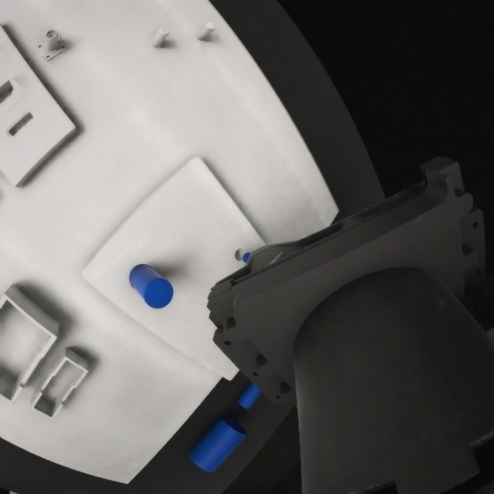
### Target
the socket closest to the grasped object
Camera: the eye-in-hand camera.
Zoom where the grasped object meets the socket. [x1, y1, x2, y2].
[200, 200, 300, 300]
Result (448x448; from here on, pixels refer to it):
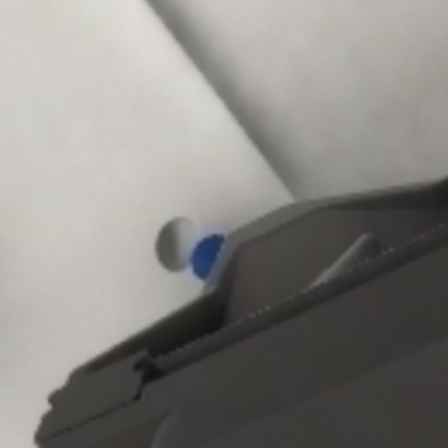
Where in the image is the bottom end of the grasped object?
(212, 257)
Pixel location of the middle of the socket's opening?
(179, 244)
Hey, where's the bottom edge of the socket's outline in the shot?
(172, 270)
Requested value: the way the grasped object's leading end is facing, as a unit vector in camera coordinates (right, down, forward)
[-0.44, -0.16, 0.88]
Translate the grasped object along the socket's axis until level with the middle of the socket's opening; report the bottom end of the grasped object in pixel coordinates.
(196, 253)
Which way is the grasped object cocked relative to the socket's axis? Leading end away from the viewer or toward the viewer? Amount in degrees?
Hard to tell from this view: probably between 3 degrees toward and 26 degrees away. A closer look or another angle would help.
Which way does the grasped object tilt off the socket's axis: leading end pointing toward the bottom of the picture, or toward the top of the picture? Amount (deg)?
Hard to tell from this view: somewhere between 28 degrees up and 0 degrees. A closer look or another angle would help.
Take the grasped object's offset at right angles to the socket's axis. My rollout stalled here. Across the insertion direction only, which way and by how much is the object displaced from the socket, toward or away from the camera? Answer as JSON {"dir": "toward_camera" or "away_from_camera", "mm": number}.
{"dir": "away_from_camera", "mm": 4.0}
